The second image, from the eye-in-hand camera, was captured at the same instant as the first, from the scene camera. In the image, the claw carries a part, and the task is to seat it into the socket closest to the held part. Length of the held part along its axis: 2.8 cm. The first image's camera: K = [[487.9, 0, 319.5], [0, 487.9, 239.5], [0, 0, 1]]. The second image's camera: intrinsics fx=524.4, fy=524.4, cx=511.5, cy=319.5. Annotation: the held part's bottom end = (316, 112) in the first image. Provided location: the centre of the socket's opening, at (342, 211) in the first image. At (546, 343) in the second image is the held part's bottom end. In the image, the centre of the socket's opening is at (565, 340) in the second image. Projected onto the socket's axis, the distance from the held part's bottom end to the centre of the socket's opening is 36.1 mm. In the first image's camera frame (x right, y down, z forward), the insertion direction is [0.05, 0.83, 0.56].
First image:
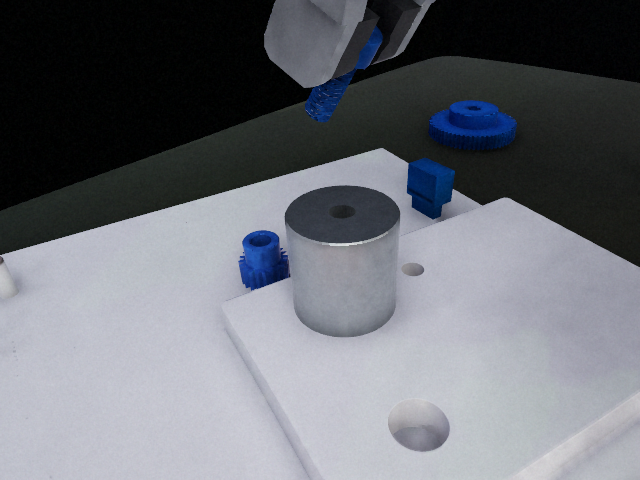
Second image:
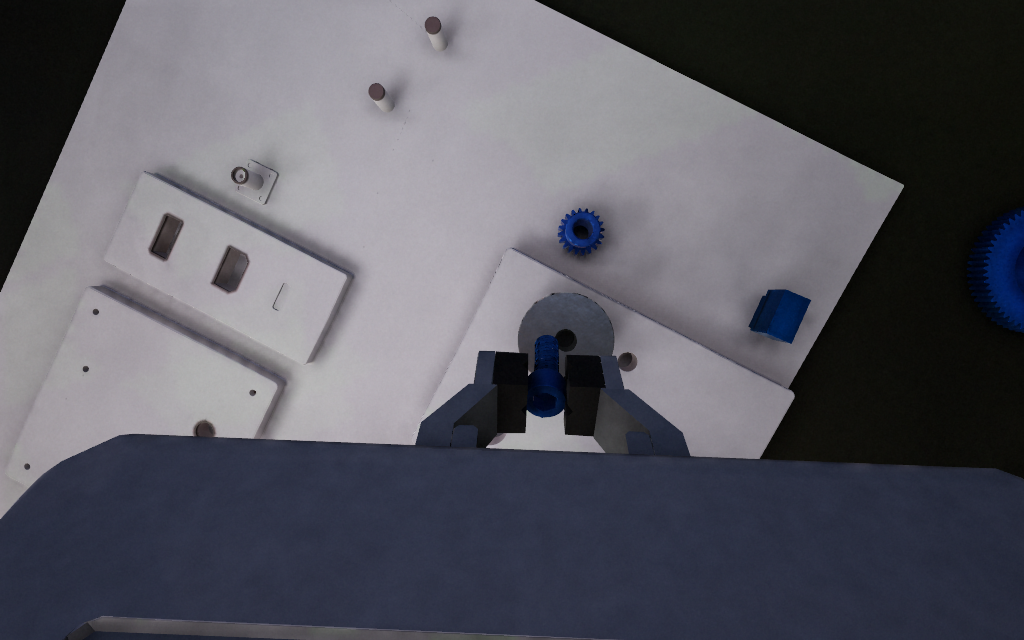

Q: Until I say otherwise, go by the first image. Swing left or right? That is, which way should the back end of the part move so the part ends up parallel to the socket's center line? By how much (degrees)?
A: Left, 25 degrees
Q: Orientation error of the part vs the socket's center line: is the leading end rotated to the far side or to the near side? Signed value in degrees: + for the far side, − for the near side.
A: +20
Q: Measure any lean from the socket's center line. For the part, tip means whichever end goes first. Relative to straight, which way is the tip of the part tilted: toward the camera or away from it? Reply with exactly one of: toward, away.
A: away
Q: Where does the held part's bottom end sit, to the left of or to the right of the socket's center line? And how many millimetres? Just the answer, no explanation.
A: Left, 6 mm
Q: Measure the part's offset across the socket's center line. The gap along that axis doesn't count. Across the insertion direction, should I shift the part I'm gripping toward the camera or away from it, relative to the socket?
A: I should shift it away from the camera.
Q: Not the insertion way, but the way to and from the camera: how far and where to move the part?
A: 5 mm farther from the camera
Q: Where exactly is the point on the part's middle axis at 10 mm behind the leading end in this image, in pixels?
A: (330, 84)
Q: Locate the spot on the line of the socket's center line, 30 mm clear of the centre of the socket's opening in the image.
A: (339, 125)
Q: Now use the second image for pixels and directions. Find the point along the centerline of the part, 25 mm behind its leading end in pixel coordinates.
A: (545, 394)
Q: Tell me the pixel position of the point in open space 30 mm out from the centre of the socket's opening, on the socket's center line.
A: (569, 348)
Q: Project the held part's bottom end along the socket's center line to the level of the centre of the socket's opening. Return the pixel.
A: (545, 334)
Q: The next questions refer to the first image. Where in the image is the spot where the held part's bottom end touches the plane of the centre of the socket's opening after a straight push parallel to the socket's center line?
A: (322, 220)
